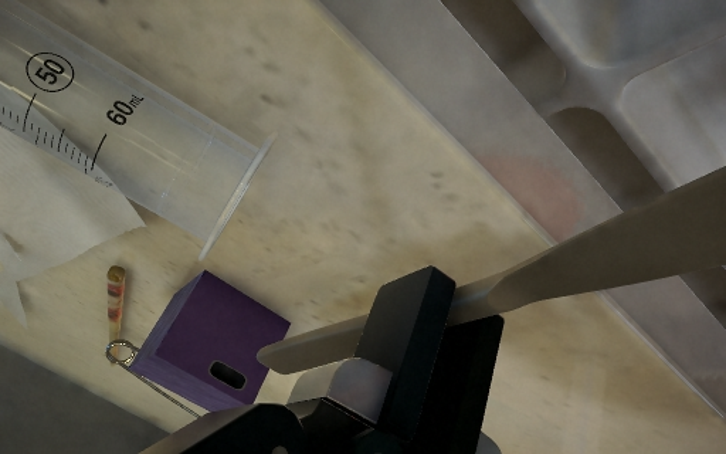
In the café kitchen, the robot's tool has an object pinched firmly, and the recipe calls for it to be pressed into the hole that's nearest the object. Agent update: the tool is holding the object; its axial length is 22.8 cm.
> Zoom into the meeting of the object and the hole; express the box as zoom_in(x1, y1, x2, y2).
zoom_in(200, 274, 380, 454)
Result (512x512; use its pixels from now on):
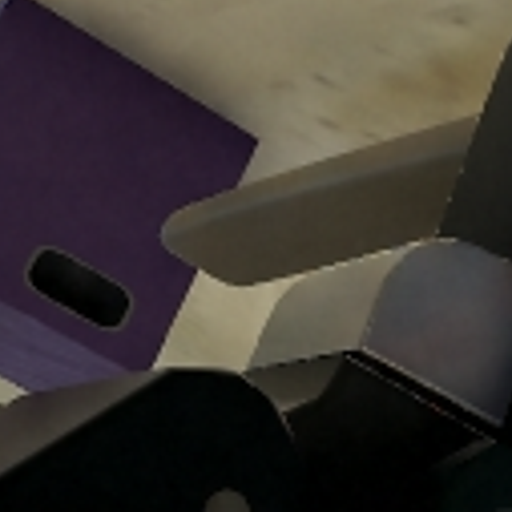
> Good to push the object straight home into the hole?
No. Move the object 6 mm to the near side. Then slide it straight in.
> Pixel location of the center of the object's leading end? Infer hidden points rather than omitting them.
(200, 252)
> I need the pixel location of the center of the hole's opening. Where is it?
(80, 289)
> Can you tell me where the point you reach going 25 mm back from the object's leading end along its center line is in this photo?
(285, 226)
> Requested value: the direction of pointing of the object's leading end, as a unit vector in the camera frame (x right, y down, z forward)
[-0.54, 0.32, 0.78]
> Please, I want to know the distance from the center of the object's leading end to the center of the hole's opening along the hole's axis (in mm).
31 mm
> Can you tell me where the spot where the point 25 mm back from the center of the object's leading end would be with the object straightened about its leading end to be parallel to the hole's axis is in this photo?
(286, 227)
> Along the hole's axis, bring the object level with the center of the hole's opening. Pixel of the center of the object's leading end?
(114, 277)
